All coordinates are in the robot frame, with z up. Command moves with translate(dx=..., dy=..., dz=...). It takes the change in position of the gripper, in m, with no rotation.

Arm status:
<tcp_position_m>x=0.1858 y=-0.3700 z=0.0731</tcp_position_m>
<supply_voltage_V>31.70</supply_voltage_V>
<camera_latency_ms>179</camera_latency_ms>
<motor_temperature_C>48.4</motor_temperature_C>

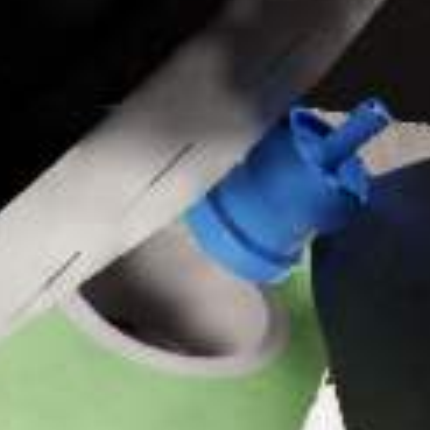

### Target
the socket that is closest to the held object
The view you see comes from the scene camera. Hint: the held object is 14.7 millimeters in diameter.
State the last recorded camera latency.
179 ms
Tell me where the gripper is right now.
x=0.1858 y=-0.3700 z=0.0731
